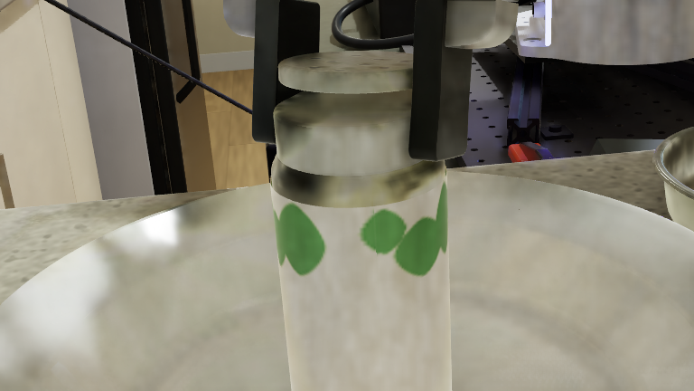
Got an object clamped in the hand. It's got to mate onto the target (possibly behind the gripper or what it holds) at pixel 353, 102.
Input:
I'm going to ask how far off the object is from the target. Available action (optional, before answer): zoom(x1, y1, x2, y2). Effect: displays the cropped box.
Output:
zoom(180, 0, 460, 280)
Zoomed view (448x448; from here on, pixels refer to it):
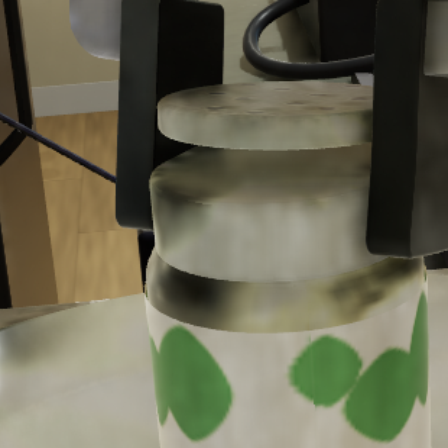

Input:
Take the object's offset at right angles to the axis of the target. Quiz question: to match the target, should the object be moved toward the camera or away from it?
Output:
Toward it

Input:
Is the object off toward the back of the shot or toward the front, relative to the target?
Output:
Toward the back

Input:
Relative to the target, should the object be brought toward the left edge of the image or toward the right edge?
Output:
It should be brought toward the left edge.

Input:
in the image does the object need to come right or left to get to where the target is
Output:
left

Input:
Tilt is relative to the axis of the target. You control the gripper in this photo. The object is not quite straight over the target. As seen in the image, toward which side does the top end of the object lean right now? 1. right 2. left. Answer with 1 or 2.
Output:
1

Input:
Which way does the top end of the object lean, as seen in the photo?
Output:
Right

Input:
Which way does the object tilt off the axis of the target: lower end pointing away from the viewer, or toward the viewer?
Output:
Toward

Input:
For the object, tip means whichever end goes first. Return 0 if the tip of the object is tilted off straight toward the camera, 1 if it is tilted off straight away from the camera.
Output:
0

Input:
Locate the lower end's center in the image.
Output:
[281, 128]

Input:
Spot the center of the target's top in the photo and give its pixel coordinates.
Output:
[278, 163]

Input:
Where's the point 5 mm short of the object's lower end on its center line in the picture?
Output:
[281, 97]

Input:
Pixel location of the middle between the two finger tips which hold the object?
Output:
[286, 241]

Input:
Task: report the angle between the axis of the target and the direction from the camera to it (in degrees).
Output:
74 degrees

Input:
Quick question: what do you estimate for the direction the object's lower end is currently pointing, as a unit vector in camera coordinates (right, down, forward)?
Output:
[0.01, 0.96, 0.29]

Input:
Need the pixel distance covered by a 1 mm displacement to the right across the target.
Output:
6.4

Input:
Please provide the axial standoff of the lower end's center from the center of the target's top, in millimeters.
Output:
5 mm

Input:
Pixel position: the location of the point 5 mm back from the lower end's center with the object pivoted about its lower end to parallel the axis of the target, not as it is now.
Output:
[280, 97]

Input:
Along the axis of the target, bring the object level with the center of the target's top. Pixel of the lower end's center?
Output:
[283, 160]
